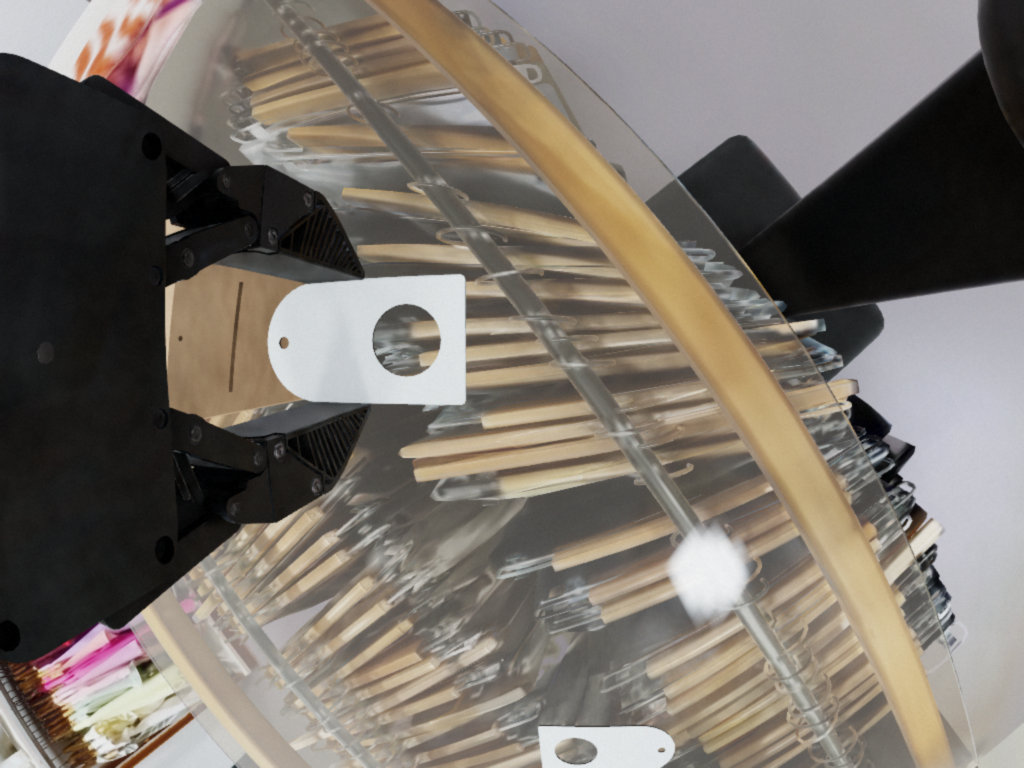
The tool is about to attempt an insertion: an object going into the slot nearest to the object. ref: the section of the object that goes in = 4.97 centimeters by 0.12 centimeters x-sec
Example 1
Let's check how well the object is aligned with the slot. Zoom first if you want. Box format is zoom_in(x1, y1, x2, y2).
zoom_in(180, 120, 590, 530)
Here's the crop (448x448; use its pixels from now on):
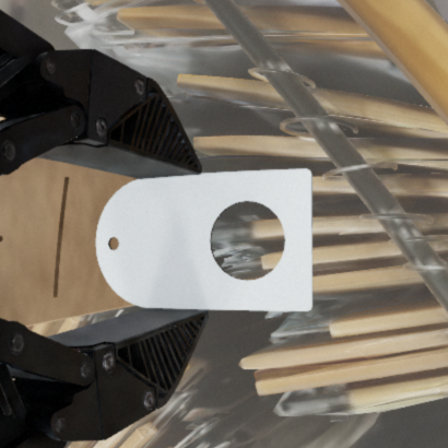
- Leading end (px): (96, 244)
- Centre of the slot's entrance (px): (59, 237)
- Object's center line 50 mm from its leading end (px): (209, 241)
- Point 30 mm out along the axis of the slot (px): (112, 247)
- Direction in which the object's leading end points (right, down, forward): [-0.99, -0.01, 0.10]
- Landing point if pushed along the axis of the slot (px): (59, 237)
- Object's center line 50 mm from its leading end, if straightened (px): (201, 263)
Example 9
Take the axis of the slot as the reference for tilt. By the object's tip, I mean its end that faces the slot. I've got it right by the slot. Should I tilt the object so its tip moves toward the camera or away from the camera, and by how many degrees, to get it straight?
Tip away from the camera, 5°
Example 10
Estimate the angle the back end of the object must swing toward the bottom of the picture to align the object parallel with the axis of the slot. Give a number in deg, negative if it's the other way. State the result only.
10
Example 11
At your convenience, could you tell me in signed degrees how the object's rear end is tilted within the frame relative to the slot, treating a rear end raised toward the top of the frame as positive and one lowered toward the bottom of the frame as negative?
+10°
